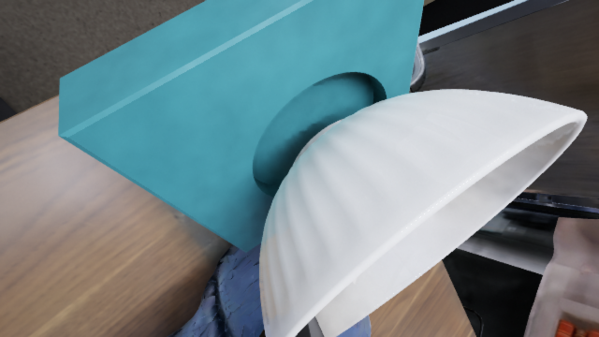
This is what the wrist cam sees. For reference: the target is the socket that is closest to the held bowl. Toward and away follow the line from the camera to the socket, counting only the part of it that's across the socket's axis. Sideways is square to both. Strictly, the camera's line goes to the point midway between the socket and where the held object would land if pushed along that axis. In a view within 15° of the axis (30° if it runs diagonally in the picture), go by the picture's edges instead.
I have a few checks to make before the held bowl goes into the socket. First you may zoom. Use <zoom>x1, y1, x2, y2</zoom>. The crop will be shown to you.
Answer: <zoom>150, 37, 450, 337</zoom>
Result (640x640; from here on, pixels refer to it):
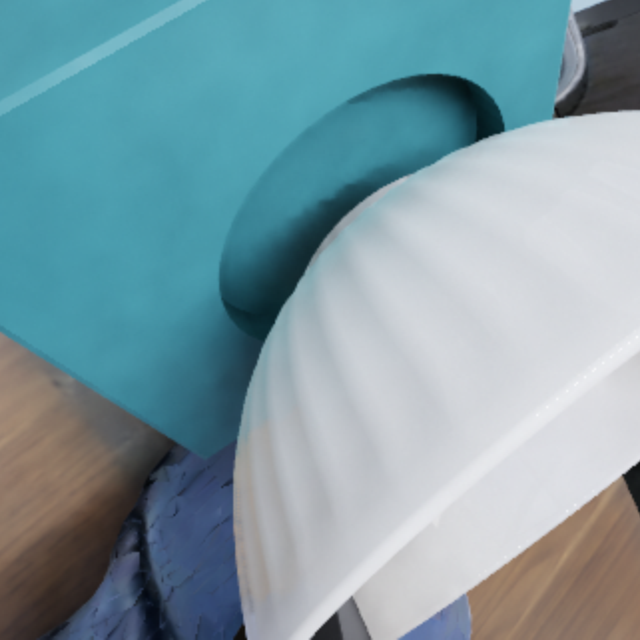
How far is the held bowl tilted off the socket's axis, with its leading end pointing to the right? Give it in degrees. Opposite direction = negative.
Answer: -1
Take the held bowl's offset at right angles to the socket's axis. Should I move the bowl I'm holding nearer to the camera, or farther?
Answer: I should move it nearer.
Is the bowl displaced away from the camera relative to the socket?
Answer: Yes
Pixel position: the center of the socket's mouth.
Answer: (372, 231)
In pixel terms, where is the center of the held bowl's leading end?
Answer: (392, 262)
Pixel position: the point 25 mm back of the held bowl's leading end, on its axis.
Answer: (453, 329)
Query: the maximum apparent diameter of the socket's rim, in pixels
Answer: 343 px
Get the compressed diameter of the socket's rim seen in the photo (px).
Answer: 195 px
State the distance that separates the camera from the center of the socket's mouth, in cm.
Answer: 13.6 cm
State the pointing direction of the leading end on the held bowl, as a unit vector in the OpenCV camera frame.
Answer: [-0.50, -0.66, 0.56]
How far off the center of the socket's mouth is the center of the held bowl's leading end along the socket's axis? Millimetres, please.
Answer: 2.0 mm
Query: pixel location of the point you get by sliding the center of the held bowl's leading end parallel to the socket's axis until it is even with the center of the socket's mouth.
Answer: (388, 257)
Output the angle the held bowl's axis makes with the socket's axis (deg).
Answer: 1°
